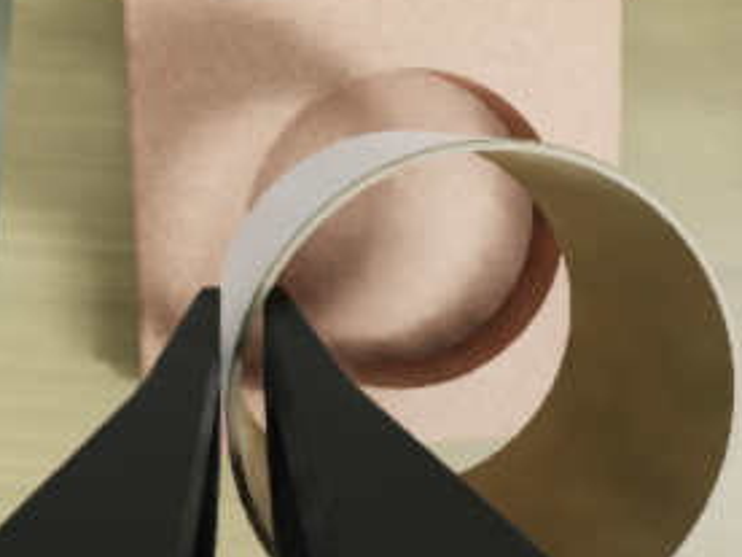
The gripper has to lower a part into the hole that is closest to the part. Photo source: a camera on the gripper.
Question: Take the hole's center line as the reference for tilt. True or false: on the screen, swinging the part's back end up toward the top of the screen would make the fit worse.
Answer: True

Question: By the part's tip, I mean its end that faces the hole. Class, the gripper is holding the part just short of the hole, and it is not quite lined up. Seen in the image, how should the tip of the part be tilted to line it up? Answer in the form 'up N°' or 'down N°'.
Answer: up 2°

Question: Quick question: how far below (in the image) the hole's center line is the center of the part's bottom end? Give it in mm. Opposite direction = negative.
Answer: 13.5

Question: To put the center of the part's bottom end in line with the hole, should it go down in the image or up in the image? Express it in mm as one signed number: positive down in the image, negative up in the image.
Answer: -13.5

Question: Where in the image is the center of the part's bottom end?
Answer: (400, 314)

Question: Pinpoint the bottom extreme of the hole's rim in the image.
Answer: (404, 389)

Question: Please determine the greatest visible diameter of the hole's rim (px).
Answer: 326

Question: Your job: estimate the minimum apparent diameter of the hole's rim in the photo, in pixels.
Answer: 313

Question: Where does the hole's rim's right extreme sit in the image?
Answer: (564, 229)

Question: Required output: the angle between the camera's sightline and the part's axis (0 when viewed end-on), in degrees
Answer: 23

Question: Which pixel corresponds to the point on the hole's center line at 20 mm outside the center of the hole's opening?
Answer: (434, 249)

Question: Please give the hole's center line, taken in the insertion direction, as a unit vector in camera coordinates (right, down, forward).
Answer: [-0.08, -0.09, 0.99]

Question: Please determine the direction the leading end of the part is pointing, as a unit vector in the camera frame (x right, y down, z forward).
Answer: [-0.08, -0.06, 1.00]

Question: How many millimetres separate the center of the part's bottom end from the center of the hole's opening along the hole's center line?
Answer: 23.2 mm

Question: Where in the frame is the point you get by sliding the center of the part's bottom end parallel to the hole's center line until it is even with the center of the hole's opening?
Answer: (373, 285)

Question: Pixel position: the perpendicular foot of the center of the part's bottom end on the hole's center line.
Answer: (438, 252)

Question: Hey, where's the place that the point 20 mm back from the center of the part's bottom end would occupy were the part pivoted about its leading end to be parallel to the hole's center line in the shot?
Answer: (430, 348)
